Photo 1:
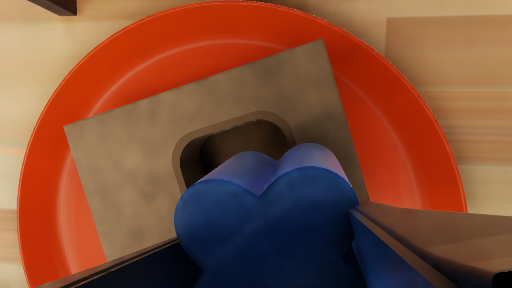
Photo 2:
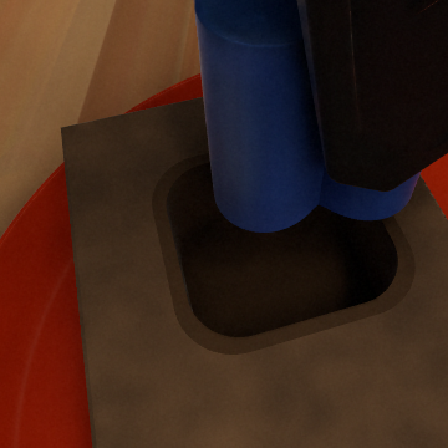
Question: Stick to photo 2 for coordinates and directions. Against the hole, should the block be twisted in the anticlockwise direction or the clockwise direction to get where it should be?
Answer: anticlockwise
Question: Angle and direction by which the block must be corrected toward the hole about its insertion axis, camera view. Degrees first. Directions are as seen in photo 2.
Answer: 9° counterclockwise
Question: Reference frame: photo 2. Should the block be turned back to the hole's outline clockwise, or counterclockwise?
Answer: counterclockwise
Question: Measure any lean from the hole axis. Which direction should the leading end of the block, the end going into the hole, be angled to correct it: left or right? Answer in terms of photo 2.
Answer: right
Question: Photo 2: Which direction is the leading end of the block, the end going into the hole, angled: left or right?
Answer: left
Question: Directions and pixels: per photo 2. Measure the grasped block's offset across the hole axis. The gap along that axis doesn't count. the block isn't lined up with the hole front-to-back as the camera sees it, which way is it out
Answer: back, away from the camera
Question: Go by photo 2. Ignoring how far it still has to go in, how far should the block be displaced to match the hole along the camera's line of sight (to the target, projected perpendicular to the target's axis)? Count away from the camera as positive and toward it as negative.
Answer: -14.6 mm
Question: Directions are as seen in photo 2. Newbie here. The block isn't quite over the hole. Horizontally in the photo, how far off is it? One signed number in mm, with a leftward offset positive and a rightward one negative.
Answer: -4.7 mm
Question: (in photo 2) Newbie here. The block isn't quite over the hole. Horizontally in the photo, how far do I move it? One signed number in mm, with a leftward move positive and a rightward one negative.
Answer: +4.7 mm
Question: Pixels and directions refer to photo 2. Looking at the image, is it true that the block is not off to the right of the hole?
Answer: No
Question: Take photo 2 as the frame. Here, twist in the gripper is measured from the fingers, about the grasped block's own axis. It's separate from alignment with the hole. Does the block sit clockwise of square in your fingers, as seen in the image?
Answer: Yes
